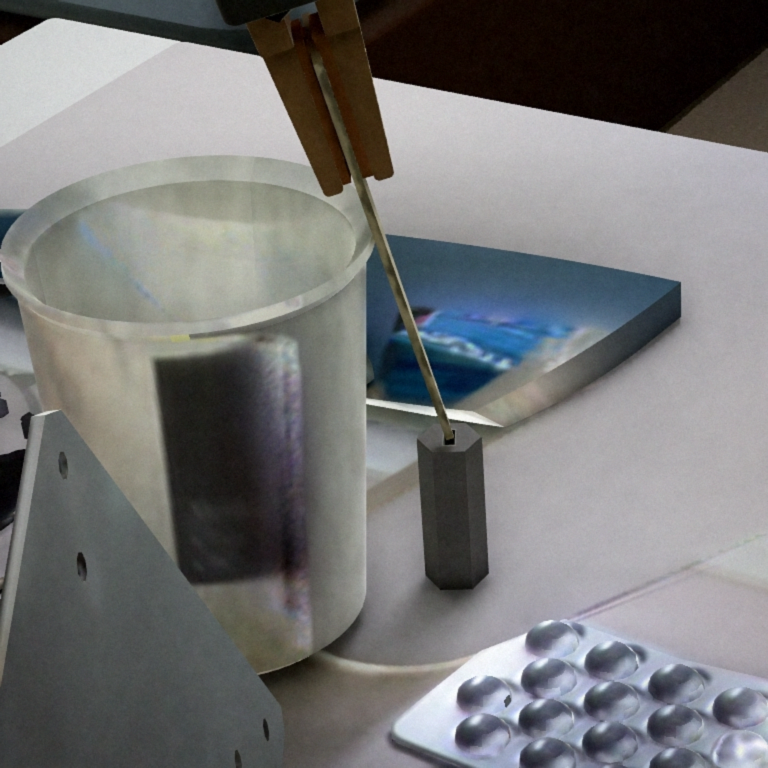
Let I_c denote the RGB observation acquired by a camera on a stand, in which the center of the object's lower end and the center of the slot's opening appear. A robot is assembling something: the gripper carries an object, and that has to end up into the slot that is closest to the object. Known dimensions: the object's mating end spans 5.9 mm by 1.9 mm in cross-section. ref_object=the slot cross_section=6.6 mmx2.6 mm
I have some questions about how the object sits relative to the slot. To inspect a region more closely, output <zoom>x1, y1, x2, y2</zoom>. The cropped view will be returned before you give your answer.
<zoom>330, 340, 500, 510</zoom>
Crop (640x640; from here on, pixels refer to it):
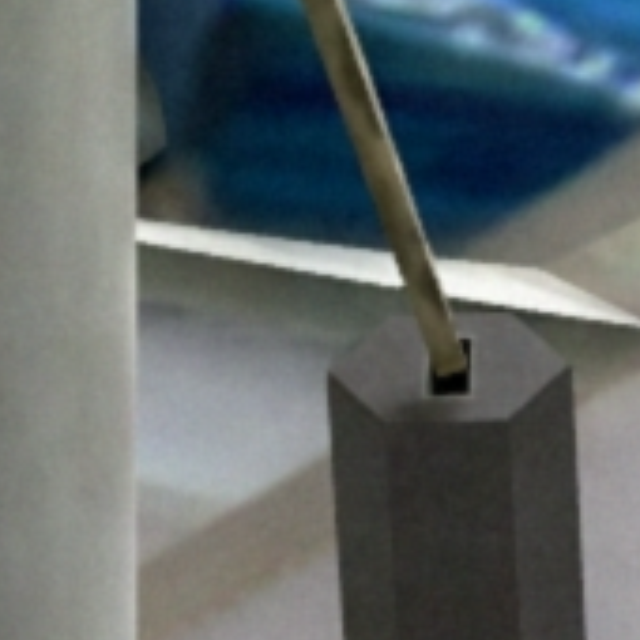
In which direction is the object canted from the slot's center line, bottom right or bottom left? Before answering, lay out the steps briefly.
Bottom at x=451, y=368
20 mm back along its center line: x=363, y=114
If it were straight, that would be at x=435, y=83
The difference has a component of 73.5 px left
At about 16.63 px/mm, that's 73.5 / 16.63 = 4.4 mm
Its top leans asin(4.4 / 20) = 13° that way, so its bottom points right
Answer: Right
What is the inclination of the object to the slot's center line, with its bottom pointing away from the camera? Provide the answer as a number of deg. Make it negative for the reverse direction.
7
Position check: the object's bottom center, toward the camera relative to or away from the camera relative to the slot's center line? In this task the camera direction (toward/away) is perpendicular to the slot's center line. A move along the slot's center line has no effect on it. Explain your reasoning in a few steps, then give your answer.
Bottom at x=451, y=368, slot at x=448, y=367
Gap along the axis ≈ 1.7 mm
Pushed straight in, it lands at x=452, y=391
Its miss has a component of 24.9 px toward the camera
Scale that way ≈ 8.33 px/mm
Offset = 24.9 / 8.33 = 3.0 mm
Answer: Toward
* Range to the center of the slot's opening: 60.8 cm
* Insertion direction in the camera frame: [0.06, 0.87, 0.49]
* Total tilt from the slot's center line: 14°
